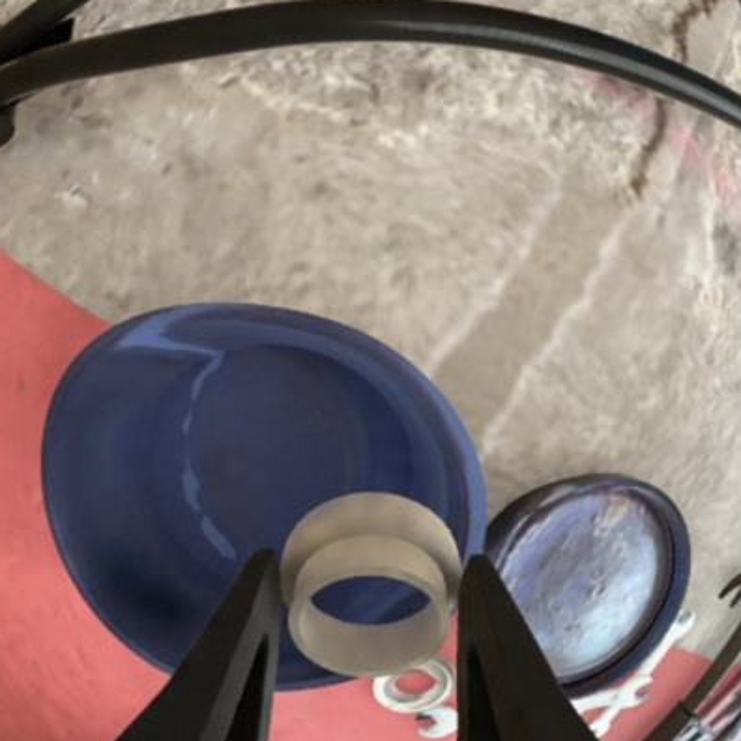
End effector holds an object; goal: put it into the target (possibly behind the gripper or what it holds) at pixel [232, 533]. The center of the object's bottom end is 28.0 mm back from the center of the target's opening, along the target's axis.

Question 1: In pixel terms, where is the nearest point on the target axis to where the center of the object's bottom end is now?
(199, 584)
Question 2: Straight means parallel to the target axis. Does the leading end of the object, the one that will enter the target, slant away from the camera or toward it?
toward
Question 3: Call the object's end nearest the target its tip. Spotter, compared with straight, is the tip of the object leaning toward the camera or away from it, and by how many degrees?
Toward the camera, 7°
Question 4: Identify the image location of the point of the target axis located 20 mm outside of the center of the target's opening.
(209, 568)
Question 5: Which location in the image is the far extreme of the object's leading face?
(341, 625)
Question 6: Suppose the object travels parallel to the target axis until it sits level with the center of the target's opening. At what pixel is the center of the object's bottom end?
(370, 517)
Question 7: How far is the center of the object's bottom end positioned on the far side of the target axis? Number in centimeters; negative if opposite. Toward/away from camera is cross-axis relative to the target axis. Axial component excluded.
-1.96
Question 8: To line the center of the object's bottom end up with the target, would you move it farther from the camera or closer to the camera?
farther
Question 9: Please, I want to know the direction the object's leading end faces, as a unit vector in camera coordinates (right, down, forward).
[0.07, -0.39, 0.92]
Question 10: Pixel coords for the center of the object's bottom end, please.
(370, 569)
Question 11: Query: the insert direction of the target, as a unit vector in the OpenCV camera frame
[0.06, -0.27, 0.96]
